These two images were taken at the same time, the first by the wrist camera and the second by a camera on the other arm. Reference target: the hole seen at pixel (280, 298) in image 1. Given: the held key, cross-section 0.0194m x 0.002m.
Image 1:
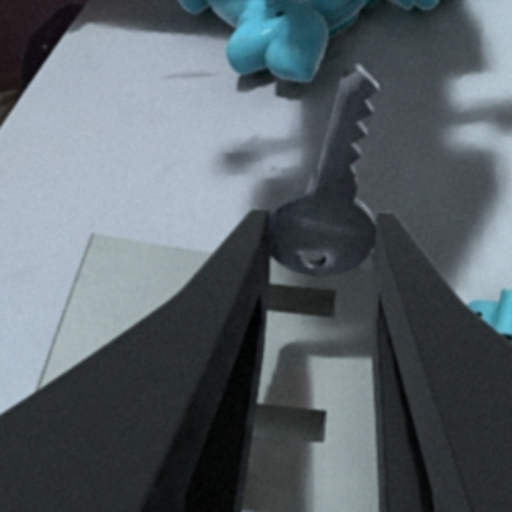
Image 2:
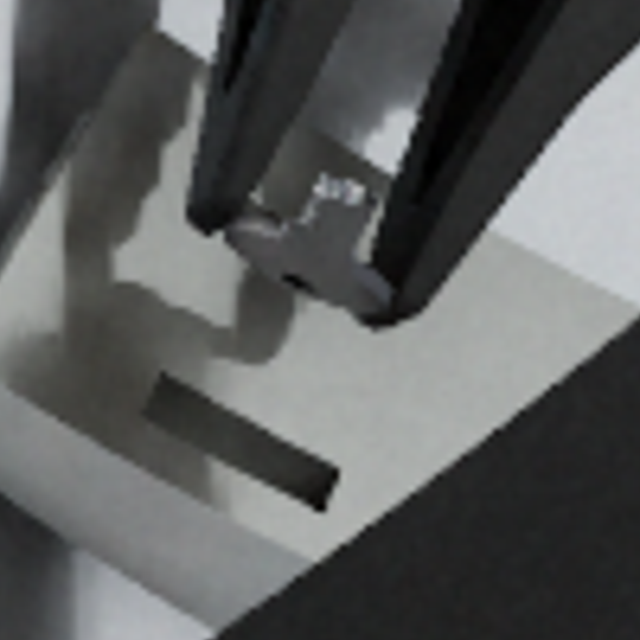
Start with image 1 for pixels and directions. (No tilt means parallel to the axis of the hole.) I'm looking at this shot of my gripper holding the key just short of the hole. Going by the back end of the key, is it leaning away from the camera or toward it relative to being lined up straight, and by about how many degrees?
Away from the camera, 14°
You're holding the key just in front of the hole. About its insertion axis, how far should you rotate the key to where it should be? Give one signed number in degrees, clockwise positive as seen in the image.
+2°
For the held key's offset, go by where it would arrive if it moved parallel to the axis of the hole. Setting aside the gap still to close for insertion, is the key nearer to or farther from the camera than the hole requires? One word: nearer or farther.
nearer
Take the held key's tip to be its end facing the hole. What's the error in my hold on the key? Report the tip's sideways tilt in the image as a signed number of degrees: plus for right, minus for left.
-6°
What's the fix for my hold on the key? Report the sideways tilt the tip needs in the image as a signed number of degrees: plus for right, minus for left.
6°
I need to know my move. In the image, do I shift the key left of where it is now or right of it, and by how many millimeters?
Left of it, 5.2 mm
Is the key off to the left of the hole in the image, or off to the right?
It's off to the right.
